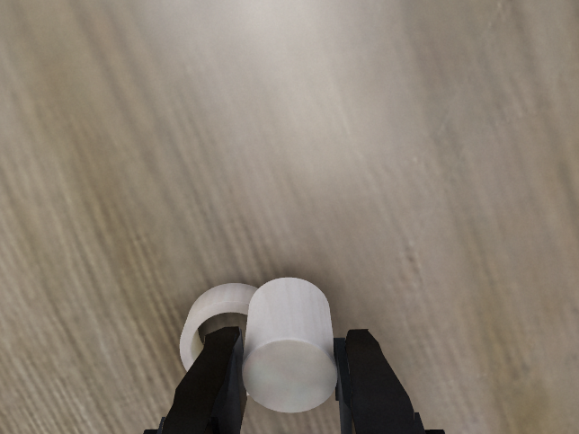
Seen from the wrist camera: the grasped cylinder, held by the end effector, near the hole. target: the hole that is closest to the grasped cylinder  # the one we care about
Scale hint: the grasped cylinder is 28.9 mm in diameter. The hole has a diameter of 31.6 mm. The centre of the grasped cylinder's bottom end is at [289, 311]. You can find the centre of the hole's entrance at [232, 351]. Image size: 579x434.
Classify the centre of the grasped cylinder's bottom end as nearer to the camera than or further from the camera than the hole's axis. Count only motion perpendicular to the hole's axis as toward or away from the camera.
Nearer
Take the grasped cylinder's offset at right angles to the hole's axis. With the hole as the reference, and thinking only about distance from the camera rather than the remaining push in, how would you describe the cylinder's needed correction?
Further from the camera
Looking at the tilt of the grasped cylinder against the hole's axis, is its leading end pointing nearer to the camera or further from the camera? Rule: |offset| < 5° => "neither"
Nearer
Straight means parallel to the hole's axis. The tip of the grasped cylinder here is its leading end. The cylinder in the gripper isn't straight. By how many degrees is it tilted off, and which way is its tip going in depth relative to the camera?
8°, tip toward the camera
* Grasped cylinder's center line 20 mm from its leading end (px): [289, 352]
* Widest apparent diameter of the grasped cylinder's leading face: 81 px
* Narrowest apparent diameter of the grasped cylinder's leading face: 67 px
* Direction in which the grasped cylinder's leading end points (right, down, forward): [0.04, -0.33, 0.94]
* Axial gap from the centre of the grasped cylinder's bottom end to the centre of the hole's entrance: 5.9 mm
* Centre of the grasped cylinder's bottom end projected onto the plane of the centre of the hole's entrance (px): [288, 302]
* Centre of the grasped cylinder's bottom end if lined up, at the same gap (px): [230, 360]
